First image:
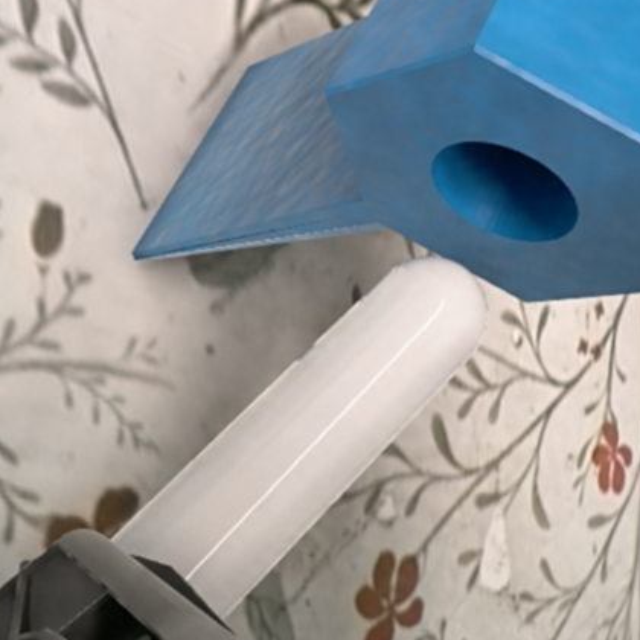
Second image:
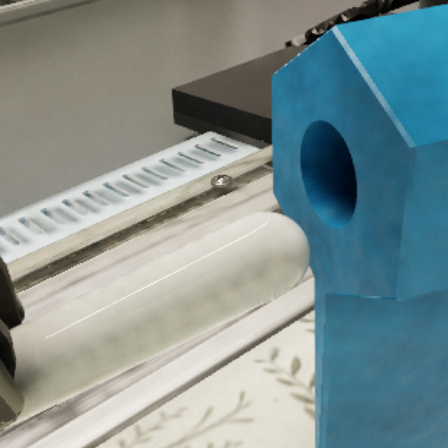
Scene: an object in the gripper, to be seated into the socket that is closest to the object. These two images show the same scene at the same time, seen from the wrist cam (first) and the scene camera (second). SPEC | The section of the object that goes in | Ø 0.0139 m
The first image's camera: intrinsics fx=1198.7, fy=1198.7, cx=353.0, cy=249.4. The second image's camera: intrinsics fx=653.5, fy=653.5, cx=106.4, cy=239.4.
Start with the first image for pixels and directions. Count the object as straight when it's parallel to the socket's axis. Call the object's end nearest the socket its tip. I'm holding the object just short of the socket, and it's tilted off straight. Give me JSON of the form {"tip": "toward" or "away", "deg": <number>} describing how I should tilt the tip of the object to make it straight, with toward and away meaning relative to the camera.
{"tip": "away", "deg": 12}
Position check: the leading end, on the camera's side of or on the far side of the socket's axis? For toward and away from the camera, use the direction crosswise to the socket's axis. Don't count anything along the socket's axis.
Far side
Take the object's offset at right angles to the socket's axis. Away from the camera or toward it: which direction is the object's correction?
Toward the camera.
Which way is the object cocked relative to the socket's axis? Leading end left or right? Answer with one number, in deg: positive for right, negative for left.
19
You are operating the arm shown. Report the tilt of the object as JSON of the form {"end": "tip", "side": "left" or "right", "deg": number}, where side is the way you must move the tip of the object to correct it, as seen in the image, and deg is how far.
{"end": "tip", "side": "left", "deg": 19}
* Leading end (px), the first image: x=469, y=274
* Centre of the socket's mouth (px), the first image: x=503, y=193
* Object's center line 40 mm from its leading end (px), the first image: x=214, y=530
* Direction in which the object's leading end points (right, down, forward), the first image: [0.70, -0.68, 0.22]
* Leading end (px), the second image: x=305, y=234
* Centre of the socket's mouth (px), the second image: x=326, y=174
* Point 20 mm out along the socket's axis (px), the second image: x=205, y=201
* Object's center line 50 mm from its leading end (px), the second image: x=24, y=371
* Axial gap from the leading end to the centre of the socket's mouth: 6 mm
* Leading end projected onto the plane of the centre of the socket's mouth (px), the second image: x=343, y=225
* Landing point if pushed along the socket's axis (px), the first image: x=489, y=230
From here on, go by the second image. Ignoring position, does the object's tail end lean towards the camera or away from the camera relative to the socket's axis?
Away
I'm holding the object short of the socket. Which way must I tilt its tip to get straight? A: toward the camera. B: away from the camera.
B
